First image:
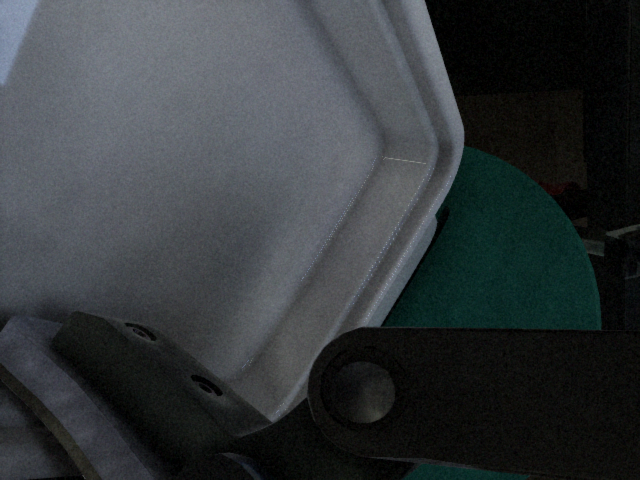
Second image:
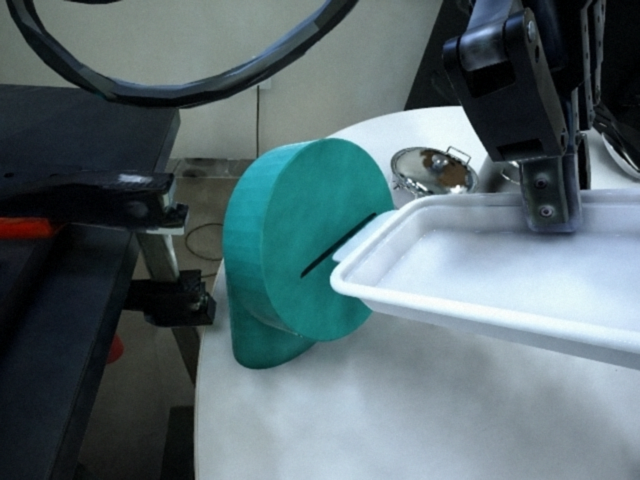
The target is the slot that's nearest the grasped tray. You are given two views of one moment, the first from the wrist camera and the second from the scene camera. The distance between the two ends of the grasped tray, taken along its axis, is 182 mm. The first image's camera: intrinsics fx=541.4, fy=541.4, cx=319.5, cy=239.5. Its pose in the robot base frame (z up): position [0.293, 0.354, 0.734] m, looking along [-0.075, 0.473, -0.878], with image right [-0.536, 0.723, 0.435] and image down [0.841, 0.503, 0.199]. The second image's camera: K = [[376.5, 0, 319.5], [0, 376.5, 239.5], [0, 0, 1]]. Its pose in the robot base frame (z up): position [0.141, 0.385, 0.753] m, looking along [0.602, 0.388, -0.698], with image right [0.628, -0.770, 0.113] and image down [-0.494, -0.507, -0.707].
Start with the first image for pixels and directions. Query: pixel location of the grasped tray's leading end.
x=388, y=309

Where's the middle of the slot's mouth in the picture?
x=388, y=308

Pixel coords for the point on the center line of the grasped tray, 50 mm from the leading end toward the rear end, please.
x=324, y=262

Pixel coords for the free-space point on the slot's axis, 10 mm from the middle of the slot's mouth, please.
x=379, y=301

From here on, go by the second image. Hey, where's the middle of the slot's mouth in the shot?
x=341, y=241

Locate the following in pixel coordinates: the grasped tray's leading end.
x=356, y=234

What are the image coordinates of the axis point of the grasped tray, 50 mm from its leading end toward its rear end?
x=437, y=239

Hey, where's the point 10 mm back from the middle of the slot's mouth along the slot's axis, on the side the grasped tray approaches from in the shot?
x=354, y=242

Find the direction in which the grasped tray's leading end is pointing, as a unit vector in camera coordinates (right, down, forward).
[-0.72, -0.05, 0.70]

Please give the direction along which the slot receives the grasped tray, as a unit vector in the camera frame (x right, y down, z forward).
[-0.72, -0.06, 0.70]

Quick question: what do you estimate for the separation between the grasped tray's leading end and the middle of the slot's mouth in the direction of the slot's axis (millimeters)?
12 mm

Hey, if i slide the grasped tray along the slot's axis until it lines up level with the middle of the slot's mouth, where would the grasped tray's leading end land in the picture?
x=340, y=233

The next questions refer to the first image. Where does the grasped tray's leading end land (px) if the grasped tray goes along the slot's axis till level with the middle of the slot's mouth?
x=399, y=317

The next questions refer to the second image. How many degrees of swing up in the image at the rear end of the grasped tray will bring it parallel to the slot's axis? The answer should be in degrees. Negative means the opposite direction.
-1

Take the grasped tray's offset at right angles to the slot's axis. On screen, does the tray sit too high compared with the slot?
Yes

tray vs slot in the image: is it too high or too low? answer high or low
high

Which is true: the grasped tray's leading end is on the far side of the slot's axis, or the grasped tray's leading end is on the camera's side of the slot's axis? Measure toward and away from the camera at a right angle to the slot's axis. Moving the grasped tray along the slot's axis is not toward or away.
camera's side

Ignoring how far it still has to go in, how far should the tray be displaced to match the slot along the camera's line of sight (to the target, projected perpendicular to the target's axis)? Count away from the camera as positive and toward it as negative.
+2 mm
